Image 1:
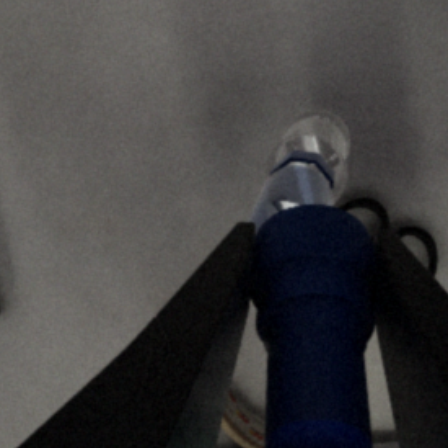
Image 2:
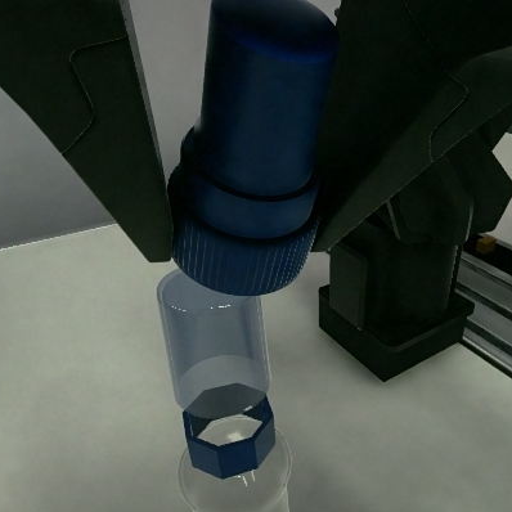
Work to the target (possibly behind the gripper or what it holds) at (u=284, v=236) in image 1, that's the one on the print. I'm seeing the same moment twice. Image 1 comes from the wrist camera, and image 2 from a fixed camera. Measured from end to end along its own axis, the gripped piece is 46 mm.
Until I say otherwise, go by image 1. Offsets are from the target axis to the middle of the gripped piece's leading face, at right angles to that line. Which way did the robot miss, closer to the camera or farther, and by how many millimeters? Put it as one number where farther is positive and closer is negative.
-2.5 mm
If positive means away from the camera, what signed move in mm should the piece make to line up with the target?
+2.5 mm
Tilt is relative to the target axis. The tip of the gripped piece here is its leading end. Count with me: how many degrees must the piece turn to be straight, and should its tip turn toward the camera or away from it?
21 degrees, away from the camera.
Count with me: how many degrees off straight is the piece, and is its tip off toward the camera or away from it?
21 degrees, toward the camera.
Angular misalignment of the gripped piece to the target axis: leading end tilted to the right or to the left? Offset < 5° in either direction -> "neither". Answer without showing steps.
Left
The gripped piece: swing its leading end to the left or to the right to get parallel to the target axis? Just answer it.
Right
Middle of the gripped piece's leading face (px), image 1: [312, 247]
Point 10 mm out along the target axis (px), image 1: [279, 254]
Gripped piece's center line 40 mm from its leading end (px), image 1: [317, 425]
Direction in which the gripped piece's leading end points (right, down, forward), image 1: [0.03, -0.56, 0.83]
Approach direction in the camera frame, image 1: [0.13, -0.20, 0.97]
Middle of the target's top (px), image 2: [208, 283]
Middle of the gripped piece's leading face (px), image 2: [239, 243]
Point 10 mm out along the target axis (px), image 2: [201, 239]
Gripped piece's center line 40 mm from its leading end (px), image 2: [272, 50]
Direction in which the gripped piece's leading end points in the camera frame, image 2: [-0.31, 0.58, 0.76]
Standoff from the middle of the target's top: 0.0074 m
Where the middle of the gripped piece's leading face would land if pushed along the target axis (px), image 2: [243, 273]
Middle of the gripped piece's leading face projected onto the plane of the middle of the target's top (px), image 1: [314, 235]
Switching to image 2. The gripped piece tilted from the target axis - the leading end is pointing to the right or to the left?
Left
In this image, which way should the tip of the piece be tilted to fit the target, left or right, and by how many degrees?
Right, 10 degrees
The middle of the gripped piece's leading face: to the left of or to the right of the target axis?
Right
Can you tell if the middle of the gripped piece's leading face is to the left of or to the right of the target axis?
Right
